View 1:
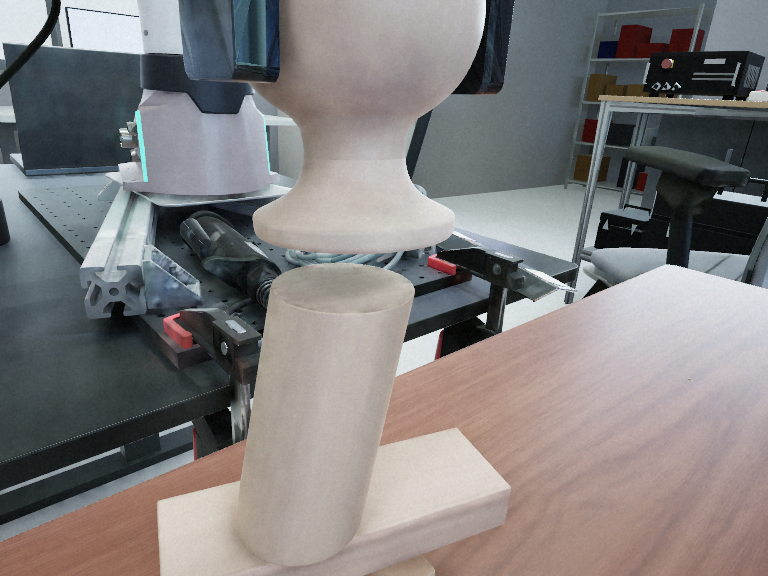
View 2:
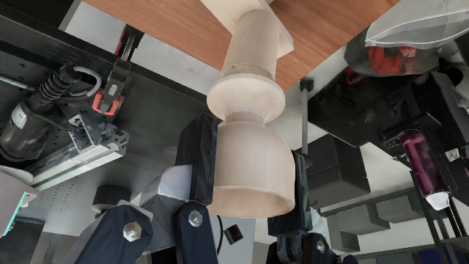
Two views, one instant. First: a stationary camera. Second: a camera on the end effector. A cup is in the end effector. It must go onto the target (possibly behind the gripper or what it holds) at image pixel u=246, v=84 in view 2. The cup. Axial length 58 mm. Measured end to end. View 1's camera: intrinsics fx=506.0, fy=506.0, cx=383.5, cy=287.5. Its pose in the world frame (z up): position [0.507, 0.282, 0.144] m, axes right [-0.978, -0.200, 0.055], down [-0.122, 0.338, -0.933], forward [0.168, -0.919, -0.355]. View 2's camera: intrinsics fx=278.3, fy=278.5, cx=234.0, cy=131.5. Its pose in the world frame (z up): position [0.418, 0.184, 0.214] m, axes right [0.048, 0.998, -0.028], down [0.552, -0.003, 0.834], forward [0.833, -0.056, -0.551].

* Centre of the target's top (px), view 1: (343, 284)
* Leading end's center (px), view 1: (355, 231)
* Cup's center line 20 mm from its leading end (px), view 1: (354, 132)
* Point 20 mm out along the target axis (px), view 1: (345, 193)
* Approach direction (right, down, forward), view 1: [-0.06, 0.93, 0.36]
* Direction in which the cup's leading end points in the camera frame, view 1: [-0.01, 0.95, 0.31]
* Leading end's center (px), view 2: (246, 98)
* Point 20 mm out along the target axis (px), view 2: (246, 112)
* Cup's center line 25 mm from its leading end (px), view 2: (243, 139)
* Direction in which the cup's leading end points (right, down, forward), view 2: [0.06, -0.86, 0.50]
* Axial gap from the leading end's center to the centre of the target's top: 12.1 mm
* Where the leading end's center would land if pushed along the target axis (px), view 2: (246, 81)
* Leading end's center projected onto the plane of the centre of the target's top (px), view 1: (353, 285)
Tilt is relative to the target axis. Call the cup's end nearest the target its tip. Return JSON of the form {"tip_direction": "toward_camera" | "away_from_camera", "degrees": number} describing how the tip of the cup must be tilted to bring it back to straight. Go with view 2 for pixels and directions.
{"tip_direction": "away_from_camera", "degrees": 3}
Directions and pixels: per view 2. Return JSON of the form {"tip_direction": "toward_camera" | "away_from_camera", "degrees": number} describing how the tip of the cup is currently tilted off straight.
{"tip_direction": "toward_camera", "degrees": 3}
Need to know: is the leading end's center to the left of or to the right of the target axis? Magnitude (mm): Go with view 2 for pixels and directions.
0.1 mm left
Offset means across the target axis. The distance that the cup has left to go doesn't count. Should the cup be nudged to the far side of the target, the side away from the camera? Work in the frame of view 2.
Yes
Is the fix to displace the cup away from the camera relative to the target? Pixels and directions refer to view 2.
Yes
